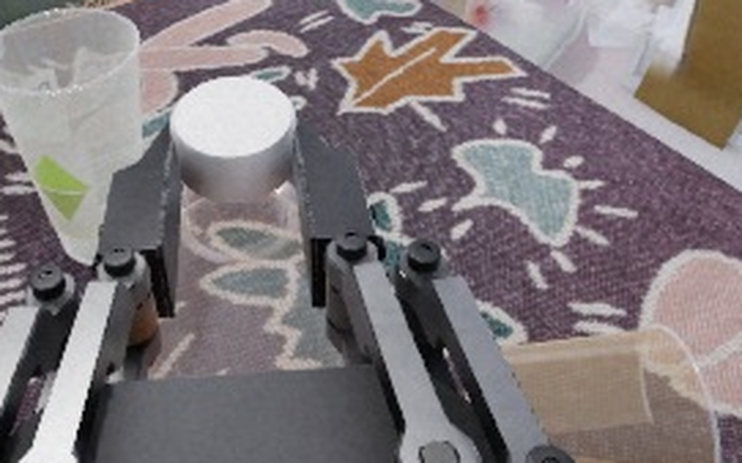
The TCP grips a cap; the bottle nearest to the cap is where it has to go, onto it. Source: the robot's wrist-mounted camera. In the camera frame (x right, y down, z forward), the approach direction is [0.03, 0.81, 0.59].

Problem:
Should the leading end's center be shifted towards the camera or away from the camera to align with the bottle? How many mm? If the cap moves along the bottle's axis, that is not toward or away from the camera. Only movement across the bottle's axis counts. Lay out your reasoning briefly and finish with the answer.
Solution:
Leading end at (236, 156), bottle at (238, 207)
Gap along the axis ≈ 19.5 mm
Pushed straight on, it lands at (239, 207)
Its miss has a component of 0.7 px towards the camera
Scale that way ≈ 2.54 px/mm
Offset = 0.7 / 2.54 = 0.3 mm
Final answer: 0.3 mm away
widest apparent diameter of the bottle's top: 129 px
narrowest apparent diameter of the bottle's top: 94 px
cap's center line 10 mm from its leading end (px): (233, 129)
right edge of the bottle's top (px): (302, 202)
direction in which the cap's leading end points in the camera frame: [0.04, 0.76, 0.65]
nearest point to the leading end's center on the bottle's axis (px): (234, 155)
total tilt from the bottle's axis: 4 degrees
